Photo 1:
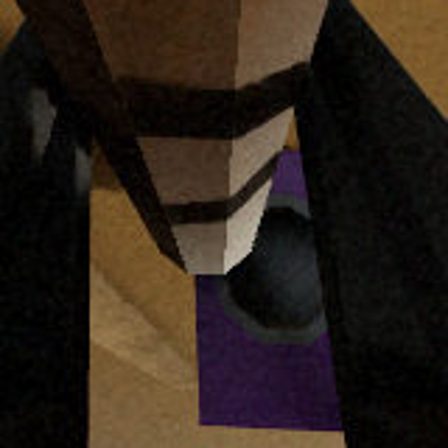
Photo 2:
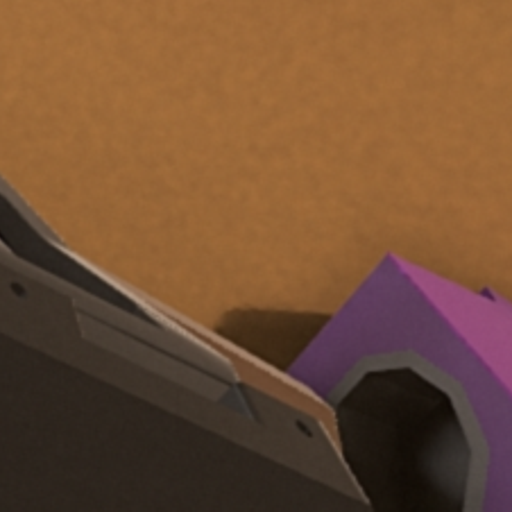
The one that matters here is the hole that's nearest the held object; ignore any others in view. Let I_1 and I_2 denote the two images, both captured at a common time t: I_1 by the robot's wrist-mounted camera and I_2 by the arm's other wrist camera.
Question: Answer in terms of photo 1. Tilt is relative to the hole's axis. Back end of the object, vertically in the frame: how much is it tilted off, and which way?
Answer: 7°, up

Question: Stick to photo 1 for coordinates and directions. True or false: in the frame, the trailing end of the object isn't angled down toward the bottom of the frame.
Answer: True

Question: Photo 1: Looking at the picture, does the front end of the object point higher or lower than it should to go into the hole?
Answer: lower

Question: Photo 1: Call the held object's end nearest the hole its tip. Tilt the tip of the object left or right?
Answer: Right

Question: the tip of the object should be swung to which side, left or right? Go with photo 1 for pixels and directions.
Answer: right

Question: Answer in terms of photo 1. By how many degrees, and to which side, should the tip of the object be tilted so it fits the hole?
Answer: 4° to the right

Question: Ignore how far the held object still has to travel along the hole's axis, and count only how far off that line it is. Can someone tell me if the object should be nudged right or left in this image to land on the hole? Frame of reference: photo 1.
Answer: It should be nudged right.

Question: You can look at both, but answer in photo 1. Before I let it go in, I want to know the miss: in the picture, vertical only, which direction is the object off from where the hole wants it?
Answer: Up

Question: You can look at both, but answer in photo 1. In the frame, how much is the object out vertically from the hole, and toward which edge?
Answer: 14 mm, toward the top edge

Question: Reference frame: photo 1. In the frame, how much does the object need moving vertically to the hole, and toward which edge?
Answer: 14 mm, toward the bottom edge
